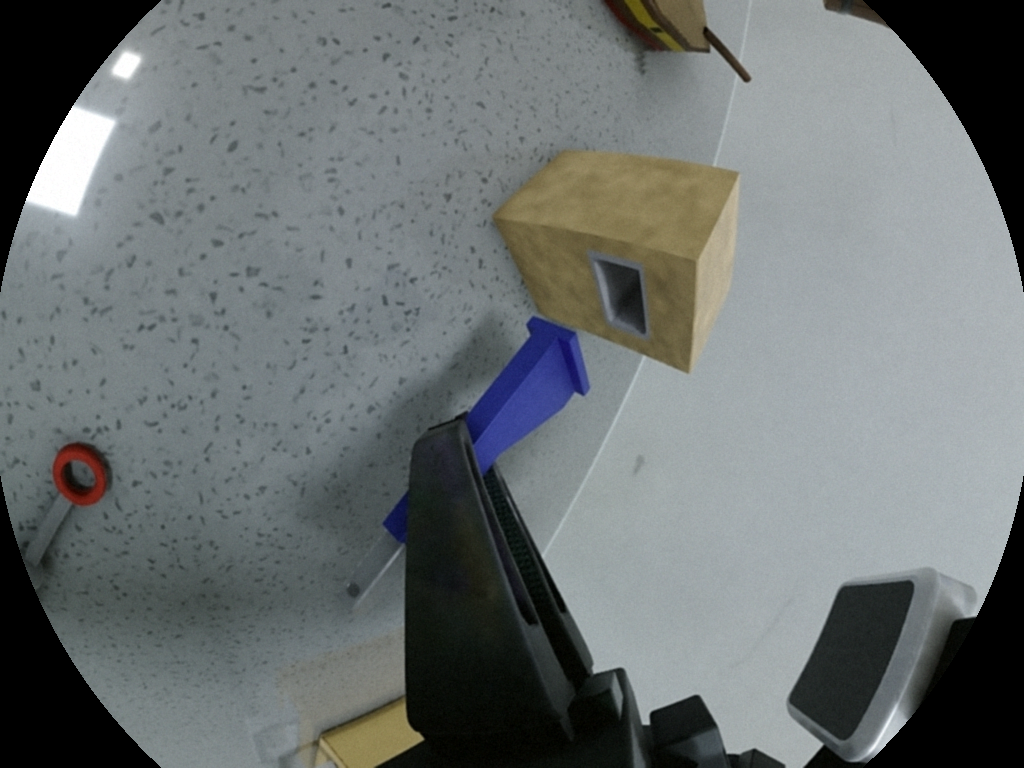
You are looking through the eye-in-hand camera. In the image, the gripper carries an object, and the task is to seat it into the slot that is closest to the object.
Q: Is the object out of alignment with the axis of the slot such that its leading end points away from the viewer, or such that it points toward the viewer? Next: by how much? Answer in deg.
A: 3° away
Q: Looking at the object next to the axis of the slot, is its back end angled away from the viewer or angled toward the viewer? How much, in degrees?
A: 3° toward
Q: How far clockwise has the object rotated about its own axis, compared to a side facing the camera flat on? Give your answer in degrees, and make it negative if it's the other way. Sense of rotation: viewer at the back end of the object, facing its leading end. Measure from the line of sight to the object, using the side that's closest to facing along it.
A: -29
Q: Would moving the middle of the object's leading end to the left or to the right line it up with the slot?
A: right
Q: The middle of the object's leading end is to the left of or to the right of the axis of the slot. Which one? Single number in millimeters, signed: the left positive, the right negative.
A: 5.0
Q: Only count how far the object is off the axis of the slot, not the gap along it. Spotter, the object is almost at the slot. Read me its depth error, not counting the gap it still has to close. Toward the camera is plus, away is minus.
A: -3.5 mm
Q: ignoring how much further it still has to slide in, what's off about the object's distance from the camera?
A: it's too far
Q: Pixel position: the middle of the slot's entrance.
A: (622, 298)
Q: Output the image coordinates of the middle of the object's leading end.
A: (564, 355)
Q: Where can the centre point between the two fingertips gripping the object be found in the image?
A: (460, 446)
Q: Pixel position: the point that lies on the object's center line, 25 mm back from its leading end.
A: (519, 415)
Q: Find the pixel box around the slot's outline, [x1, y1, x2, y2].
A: [592, 257, 646, 335]
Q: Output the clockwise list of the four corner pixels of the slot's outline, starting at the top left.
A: (592, 257), (638, 270), (646, 335), (608, 321)
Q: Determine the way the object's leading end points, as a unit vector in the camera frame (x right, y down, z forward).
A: [0.60, -0.76, 0.26]
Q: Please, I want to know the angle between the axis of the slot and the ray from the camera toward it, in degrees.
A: 57
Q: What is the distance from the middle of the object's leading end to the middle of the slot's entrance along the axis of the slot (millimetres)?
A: 28.5
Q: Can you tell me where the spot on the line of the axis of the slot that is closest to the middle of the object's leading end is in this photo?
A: (579, 361)
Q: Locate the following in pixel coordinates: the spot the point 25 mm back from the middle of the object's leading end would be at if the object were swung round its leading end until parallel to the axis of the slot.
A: (520, 417)
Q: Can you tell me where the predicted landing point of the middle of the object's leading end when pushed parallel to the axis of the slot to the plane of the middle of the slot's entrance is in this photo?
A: (607, 295)
